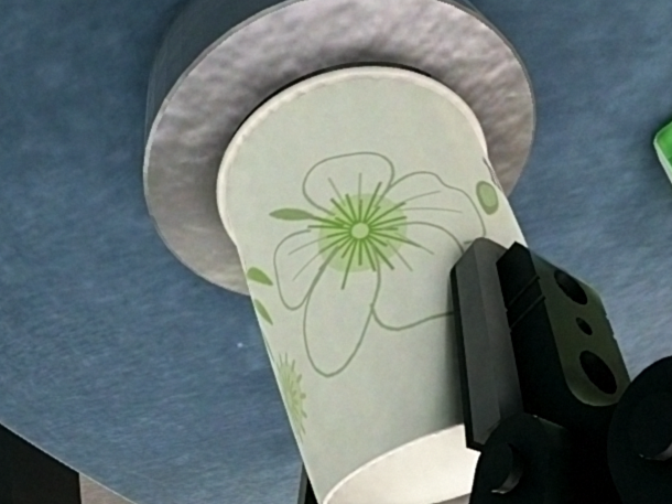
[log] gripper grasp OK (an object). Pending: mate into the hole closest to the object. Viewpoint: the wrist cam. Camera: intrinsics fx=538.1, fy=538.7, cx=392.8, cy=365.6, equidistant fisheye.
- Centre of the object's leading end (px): (354, 189)
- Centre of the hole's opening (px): (351, 177)
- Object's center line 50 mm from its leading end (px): (406, 332)
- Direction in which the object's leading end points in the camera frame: [-0.27, -0.82, 0.51]
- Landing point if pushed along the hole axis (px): (346, 168)

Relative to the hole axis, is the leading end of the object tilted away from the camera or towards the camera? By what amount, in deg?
Away, 4.0°

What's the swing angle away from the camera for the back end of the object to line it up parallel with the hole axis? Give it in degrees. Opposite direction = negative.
4.0

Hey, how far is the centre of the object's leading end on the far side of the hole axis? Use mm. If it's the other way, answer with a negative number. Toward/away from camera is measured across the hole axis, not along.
-4.0

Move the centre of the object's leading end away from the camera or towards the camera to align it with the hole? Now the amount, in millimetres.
Away, 4.0 mm

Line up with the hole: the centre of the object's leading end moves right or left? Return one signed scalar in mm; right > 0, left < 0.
0.5
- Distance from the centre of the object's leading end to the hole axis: 4.0 mm
